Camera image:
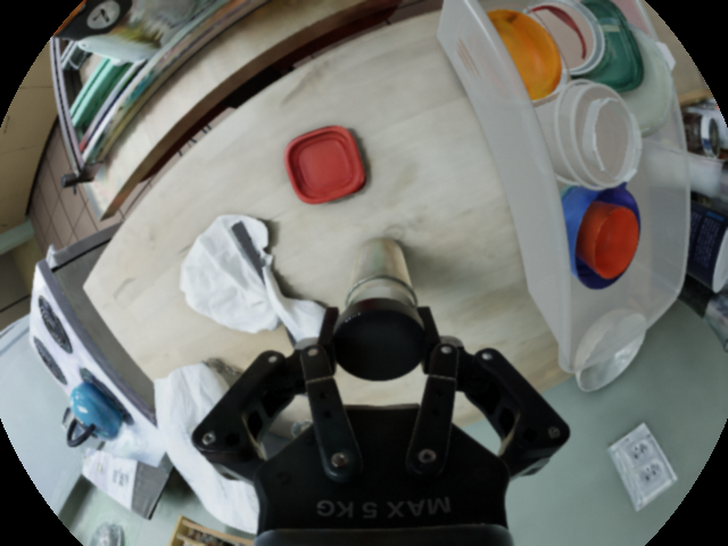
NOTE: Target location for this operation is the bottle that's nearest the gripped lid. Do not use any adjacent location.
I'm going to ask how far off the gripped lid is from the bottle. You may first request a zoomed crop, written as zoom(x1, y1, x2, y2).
zoom(290, 250, 440, 400)
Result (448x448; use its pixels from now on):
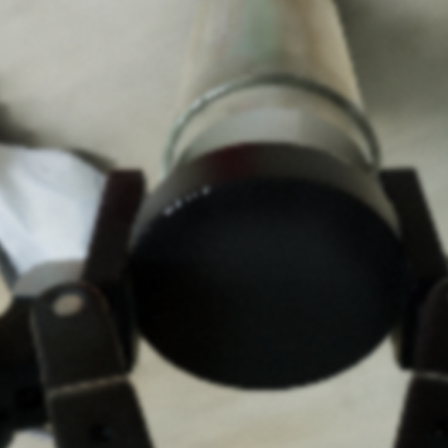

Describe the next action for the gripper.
Shift the gripped lid 1.5 mm right and 6.0 mm farther from the camera. Then slide it straight on.

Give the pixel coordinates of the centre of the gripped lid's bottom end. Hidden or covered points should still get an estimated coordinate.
(265, 257)

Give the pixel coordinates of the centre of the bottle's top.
(272, 199)

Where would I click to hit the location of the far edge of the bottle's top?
(273, 280)

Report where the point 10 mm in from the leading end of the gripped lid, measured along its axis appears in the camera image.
(266, 292)

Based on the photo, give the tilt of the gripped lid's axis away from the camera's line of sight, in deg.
38°

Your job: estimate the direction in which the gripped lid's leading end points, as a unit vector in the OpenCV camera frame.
[0.03, -0.42, 0.91]

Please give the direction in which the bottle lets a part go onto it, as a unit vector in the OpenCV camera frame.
[0.04, -0.41, 0.91]

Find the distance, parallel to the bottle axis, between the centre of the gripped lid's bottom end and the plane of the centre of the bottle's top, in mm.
28.0 mm

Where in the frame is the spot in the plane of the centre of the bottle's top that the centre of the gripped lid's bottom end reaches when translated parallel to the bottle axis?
(264, 176)
